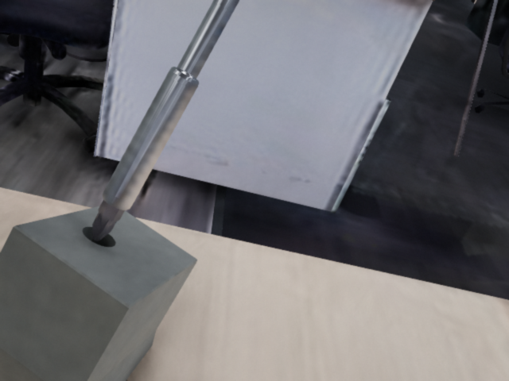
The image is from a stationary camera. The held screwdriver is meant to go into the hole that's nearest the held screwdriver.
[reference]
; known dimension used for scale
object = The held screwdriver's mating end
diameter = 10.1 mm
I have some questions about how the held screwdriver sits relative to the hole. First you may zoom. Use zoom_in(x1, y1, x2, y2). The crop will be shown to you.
zoom_in(50, 150, 200, 300)
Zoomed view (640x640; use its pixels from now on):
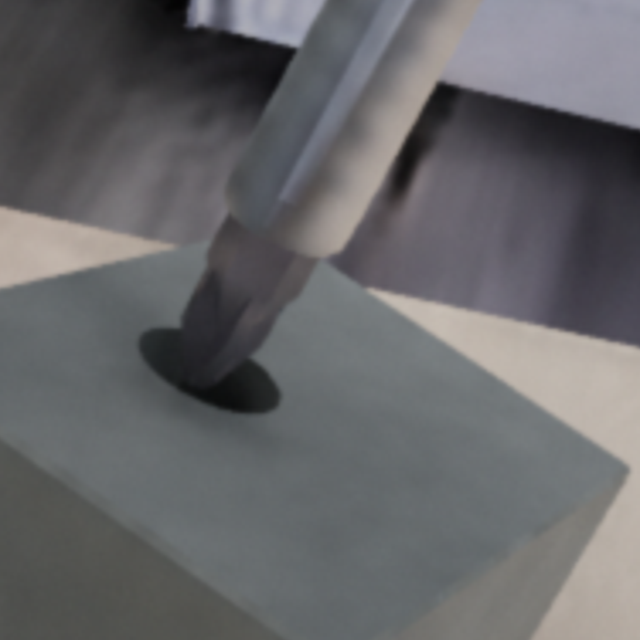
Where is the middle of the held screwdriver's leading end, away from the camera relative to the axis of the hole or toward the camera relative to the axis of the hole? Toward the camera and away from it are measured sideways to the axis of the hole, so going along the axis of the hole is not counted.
Toward
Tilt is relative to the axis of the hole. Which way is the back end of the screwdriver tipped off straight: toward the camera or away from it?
The back end is tipped away from the camera.
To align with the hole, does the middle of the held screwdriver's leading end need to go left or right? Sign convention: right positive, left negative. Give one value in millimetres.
0.7
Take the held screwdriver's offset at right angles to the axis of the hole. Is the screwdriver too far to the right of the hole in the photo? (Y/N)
N
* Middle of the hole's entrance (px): (210, 370)
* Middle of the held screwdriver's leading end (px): (194, 381)
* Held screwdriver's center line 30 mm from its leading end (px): (380, 42)
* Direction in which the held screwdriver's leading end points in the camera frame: [-0.50, 0.86, 0.10]
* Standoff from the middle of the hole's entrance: 1.3 mm
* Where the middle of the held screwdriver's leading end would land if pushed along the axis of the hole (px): (186, 394)
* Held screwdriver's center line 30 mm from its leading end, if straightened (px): (375, 48)
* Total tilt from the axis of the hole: 5.3°
